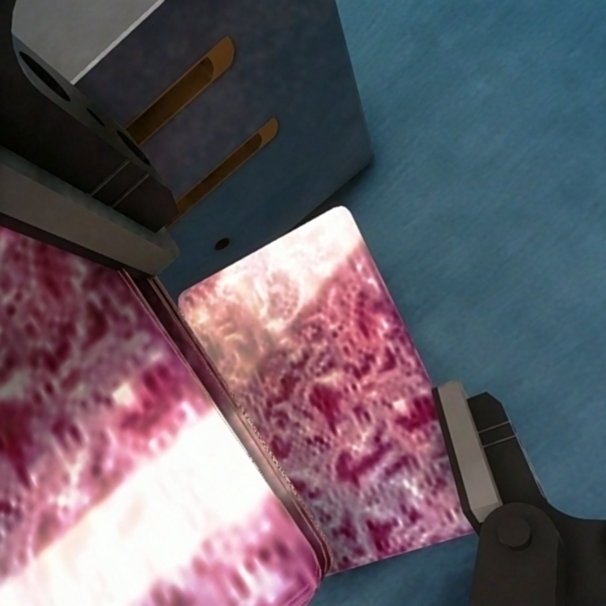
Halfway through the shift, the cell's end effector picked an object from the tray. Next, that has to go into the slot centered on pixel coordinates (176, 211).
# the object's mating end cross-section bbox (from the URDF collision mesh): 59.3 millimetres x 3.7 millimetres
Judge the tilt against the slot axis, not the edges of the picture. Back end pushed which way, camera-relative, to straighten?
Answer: Toward the camera.

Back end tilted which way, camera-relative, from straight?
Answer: Away from the camera.

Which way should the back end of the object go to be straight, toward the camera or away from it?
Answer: Toward the camera, by 12°.

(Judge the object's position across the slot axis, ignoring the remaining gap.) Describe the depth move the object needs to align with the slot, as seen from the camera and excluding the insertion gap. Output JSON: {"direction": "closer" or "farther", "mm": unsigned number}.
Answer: {"direction": "closer", "mm": 8.9}

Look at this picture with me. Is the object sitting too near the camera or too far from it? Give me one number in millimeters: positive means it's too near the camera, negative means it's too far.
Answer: -8.9 mm

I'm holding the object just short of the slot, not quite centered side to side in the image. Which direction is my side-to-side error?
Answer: Rightward.

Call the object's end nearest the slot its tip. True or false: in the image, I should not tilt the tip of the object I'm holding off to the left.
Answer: False

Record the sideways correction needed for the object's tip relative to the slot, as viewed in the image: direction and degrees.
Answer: Left, 13°
